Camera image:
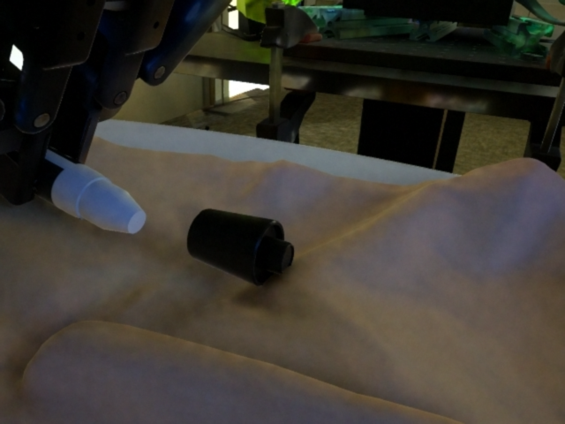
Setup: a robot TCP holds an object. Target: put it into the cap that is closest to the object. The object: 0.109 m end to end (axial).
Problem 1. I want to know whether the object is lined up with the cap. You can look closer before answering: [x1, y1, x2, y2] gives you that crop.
[30, 110, 260, 340]
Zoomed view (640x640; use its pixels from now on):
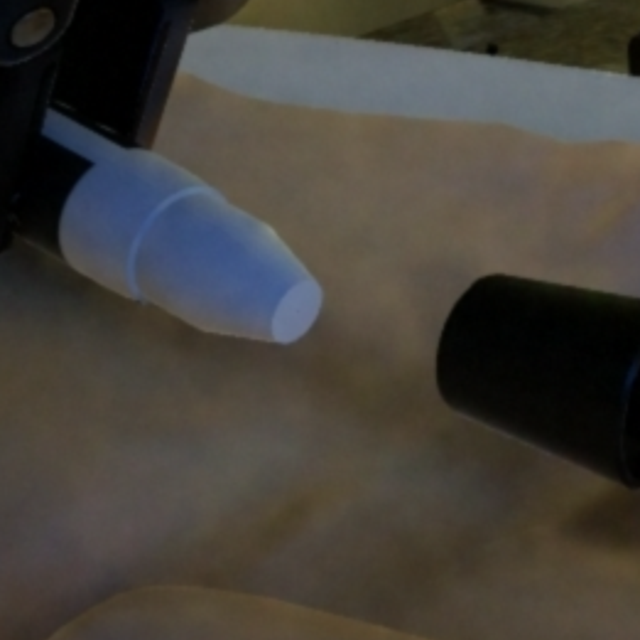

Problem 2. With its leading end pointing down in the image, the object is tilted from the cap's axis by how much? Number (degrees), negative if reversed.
10

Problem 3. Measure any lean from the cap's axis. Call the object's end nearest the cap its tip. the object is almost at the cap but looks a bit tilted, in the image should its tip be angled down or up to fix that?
its tip should be angled up.

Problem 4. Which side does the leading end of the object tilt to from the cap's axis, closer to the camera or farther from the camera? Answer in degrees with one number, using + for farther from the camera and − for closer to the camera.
6

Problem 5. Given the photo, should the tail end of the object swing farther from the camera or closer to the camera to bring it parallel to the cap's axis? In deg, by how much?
6° farther

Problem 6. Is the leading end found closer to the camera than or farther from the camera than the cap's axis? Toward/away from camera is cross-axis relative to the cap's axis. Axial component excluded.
Closer

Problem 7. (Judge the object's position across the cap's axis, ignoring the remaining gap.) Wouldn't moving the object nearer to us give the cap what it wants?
No

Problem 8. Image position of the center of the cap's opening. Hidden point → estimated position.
x=479, y=343

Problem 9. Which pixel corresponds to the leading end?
x=297, y=311

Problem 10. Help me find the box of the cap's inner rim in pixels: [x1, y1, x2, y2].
[437, 278, 517, 408]

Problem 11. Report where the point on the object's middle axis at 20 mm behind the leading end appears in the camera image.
x=170, y=241

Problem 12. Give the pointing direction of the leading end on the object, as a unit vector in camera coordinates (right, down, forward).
[0.86, 0.41, -0.31]

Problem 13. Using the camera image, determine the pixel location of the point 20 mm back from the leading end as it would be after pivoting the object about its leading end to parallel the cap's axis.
x=169, y=272

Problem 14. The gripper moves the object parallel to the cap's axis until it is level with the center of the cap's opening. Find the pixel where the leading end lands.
x=464, y=363
